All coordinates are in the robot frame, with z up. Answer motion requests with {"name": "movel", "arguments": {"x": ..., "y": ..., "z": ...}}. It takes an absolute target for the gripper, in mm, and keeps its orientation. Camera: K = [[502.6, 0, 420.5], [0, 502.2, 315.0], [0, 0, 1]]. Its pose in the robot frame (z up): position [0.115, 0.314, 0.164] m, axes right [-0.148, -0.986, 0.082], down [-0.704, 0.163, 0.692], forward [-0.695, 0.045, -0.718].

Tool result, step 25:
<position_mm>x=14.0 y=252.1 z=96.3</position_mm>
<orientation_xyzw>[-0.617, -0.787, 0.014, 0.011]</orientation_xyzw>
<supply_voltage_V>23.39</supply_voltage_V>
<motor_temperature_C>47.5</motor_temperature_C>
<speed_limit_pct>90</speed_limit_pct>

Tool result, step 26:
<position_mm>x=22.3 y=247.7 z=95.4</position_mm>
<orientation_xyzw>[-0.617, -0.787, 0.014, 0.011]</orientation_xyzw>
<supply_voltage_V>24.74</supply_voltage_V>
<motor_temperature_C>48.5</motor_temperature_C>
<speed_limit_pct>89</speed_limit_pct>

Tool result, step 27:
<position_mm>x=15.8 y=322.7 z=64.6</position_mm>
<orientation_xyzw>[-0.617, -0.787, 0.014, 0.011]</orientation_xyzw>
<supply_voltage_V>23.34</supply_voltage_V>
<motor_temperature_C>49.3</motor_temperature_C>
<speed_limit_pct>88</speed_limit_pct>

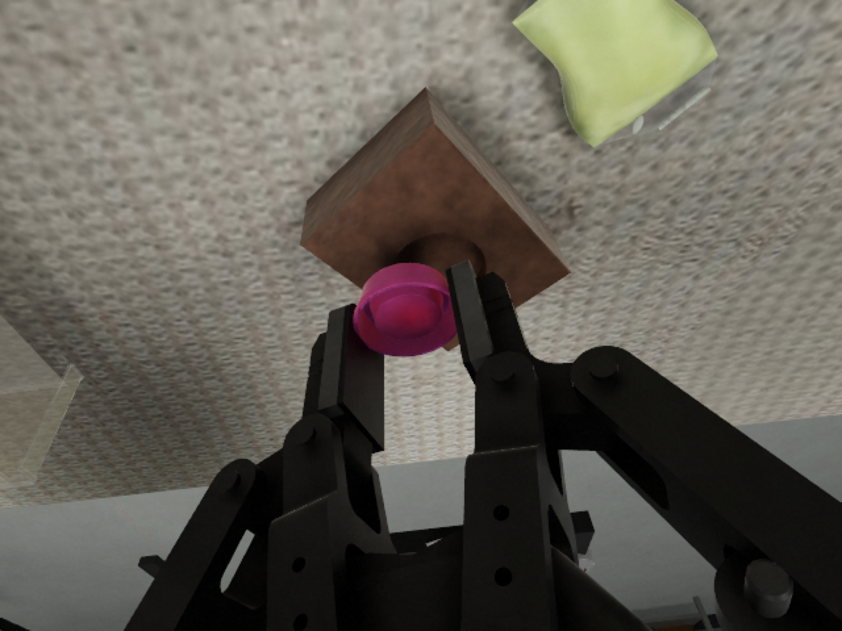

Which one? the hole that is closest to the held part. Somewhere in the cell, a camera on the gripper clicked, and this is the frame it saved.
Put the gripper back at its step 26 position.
{"name": "movel", "arguments": {"x": 22.3, "y": 247.7, "z": 95.4}}
